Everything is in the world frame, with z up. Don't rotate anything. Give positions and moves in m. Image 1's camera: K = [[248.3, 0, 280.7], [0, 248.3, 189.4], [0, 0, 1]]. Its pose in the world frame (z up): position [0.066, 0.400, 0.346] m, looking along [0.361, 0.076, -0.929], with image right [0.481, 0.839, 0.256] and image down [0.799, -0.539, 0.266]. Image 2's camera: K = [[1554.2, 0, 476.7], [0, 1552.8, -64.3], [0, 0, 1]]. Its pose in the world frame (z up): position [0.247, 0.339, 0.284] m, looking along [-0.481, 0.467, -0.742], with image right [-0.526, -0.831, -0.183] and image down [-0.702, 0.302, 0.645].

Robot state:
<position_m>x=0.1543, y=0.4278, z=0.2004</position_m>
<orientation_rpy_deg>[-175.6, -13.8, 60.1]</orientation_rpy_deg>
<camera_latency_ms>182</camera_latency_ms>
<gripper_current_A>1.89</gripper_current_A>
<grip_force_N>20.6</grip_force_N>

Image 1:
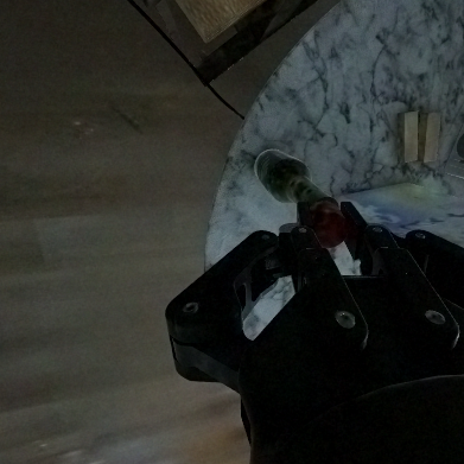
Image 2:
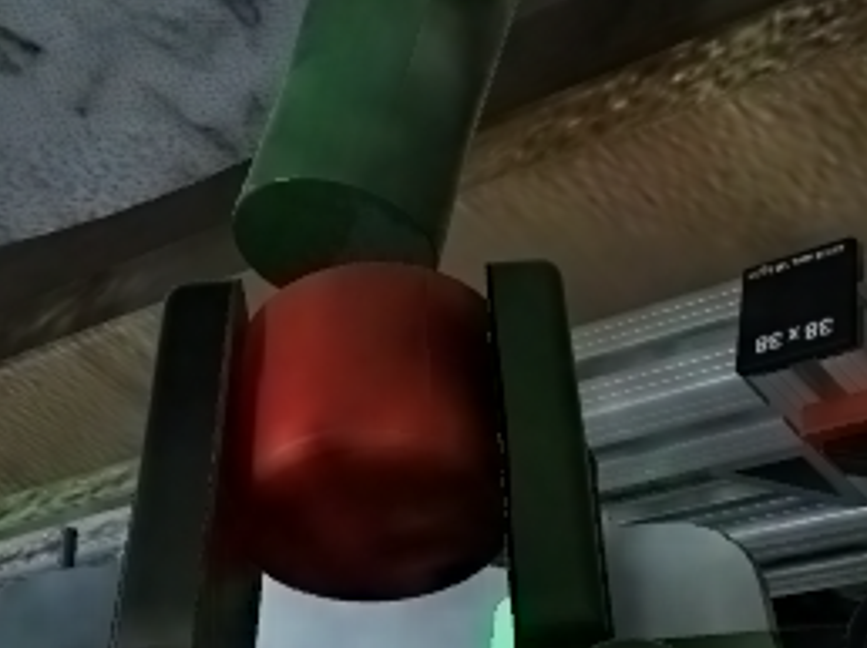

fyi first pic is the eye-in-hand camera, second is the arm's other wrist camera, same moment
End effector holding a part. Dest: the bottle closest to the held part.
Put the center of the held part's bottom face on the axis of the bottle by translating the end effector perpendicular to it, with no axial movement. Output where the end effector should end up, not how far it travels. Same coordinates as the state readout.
x=0.1575, y=0.4341, z=0.2004
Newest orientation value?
[-175.6, -13.8, 60.1]
